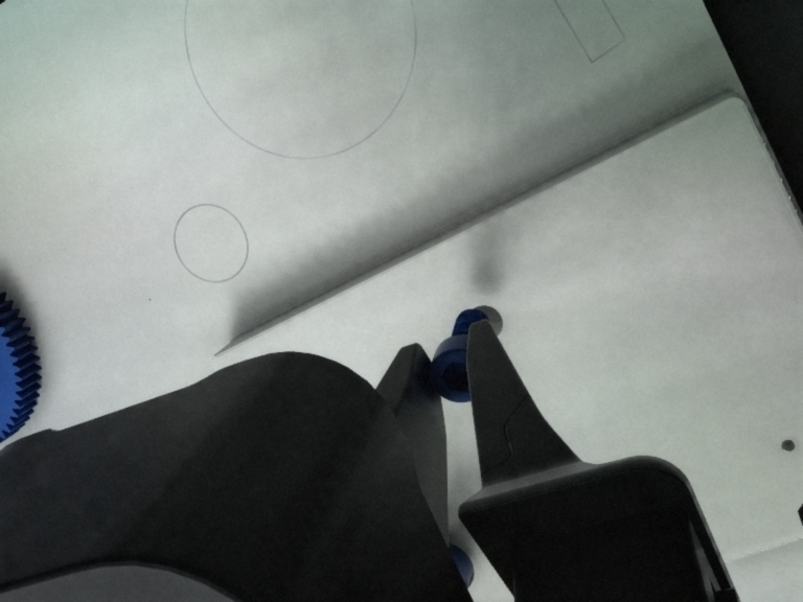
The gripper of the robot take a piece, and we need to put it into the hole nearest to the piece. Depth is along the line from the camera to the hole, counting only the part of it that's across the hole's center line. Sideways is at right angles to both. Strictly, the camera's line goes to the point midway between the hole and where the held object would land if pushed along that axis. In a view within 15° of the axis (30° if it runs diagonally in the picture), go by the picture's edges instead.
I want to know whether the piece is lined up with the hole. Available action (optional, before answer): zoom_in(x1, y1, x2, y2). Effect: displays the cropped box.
zoom_in(380, 240, 530, 390)
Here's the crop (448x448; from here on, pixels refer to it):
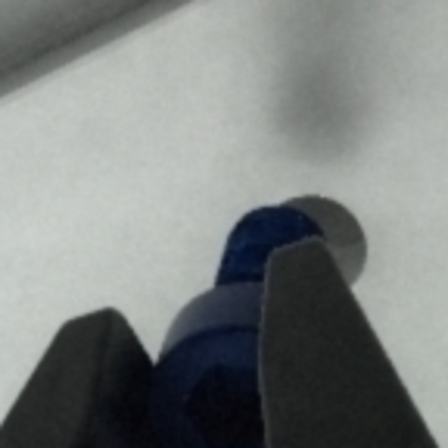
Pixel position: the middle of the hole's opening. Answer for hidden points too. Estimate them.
(312, 247)
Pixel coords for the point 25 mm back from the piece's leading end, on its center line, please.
(239, 385)
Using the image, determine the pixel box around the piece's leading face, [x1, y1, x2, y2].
[227, 202, 328, 296]
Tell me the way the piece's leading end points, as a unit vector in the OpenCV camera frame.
[0.18, -0.36, 0.91]
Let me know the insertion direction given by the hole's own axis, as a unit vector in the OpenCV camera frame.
[0.24, -0.29, 0.93]
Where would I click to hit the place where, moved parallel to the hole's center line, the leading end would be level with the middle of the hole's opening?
(294, 218)
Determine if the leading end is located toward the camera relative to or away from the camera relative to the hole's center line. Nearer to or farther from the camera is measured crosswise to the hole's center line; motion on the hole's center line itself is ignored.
toward
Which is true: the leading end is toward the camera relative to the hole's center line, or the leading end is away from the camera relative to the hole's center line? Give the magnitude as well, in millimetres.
toward, 1.6 mm
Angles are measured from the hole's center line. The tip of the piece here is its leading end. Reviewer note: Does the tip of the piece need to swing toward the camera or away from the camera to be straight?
The tip needs to swing 3° away from the camera.
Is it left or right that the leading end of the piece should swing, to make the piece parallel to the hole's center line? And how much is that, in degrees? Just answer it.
right, 5 degrees
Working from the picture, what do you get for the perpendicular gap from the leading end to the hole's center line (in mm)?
2.9 mm
